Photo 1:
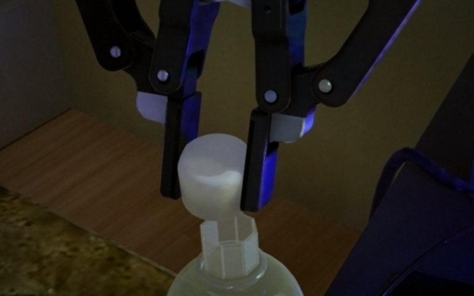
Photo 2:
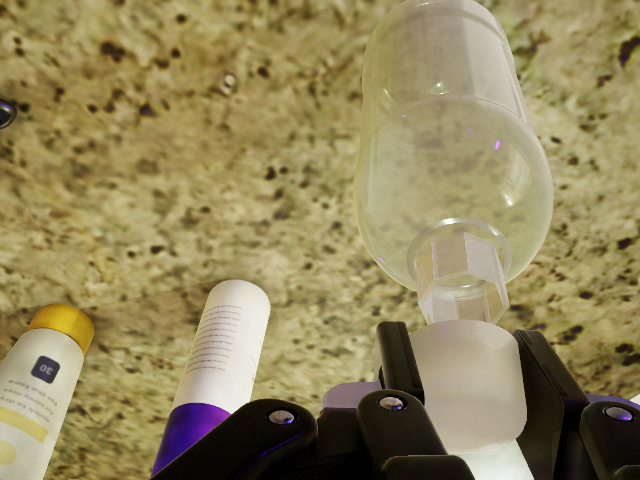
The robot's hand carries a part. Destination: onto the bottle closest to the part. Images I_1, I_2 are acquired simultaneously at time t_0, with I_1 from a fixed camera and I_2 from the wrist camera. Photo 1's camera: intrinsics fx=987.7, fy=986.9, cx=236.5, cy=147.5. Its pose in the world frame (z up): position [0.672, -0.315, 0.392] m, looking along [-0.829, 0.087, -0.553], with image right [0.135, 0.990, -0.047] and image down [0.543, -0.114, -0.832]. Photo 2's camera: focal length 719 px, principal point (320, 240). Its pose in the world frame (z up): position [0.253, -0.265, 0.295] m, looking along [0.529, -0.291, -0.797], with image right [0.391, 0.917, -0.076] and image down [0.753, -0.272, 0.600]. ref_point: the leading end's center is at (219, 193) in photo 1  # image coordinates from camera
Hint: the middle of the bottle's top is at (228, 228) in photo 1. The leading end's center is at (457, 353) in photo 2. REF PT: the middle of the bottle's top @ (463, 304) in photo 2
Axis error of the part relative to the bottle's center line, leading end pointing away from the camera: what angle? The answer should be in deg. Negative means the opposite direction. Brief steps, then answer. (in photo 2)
If it were straight, the part would be seen about 46° from end-on
It's seen about 57° from end-on
Its rear end leans 57 - 46 = 11° farther from the camera, so its leading end points closer to the camera
=> -11
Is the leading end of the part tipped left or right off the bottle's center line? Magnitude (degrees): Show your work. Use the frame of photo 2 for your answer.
Leading end at (457, 353)
10 mm back along its center line: (461, 391)
If it were straight, that would be at (461, 386)
The difference has a component of 0.9 px left
At about 4.54 px/mm, that's 0.9 / 4.54 = 0.2 mm
Its rear end leans asin(0.2 / 10) = 1° that way, so its leading end points right
=> 1° right
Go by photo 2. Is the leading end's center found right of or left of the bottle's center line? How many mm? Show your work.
Leading end at (457, 353), bottle at (463, 304)
Gap along the axis ≈ 16.7 mm
Pushed straight on, it lands at (452, 305)
Its miss has a component of 11.0 px left
Scale that way ≈ 4.03 px/mm
Offset = 11.0 / 4.03 = 2.7 mm
=> 2.7 mm left
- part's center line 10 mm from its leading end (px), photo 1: (216, 174)
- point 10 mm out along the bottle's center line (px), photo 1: (227, 207)
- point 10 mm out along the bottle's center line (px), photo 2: (467, 332)
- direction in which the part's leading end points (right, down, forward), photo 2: [0.06, -0.75, 0.66]
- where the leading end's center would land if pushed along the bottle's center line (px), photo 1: (221, 228)
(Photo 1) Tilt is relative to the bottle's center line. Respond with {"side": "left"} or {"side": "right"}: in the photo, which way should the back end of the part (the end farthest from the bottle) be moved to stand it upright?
{"side": "right"}
